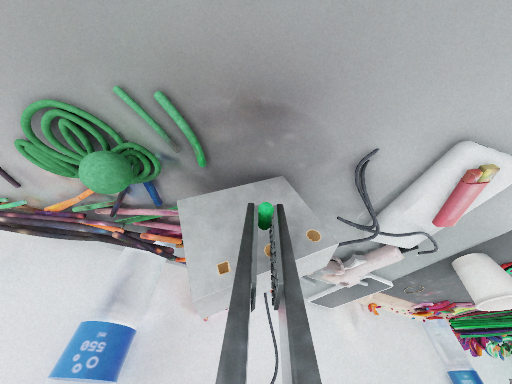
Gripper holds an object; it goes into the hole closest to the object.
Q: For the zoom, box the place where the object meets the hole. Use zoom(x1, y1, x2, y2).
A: zoom(210, 180, 310, 280)
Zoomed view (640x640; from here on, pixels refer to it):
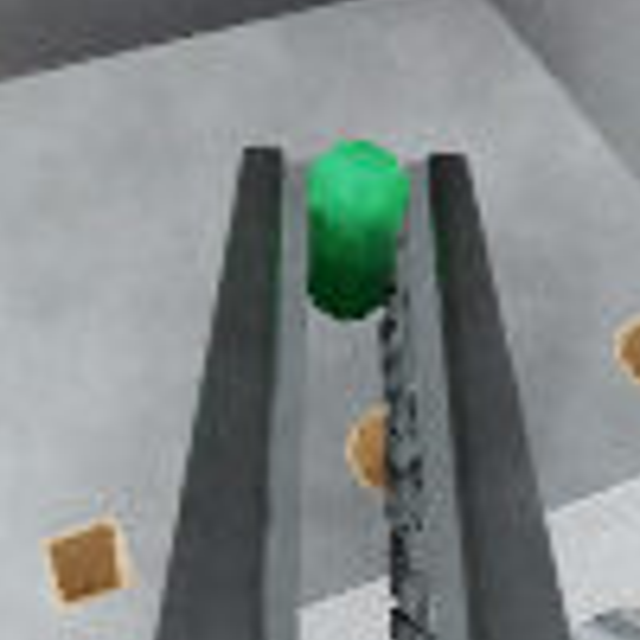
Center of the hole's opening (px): (397, 450)
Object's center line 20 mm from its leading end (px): (359, 172)
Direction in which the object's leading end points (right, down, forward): [-0.03, 0.68, 0.73]
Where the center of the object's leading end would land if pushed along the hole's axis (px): (332, 443)
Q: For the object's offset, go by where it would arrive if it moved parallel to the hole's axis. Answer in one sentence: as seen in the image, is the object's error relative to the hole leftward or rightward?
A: Its error is leftward.
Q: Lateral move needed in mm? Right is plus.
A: 7.7 mm
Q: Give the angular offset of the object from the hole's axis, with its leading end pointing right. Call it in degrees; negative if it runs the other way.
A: -1
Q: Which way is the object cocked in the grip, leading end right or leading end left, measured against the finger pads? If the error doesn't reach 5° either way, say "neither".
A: neither
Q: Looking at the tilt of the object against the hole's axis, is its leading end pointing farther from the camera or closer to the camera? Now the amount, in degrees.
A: Farther, 5°
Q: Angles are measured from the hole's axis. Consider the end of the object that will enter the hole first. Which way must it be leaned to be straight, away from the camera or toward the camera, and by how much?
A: Toward the camera, 5°
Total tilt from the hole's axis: 5°
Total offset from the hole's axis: 7.7 mm
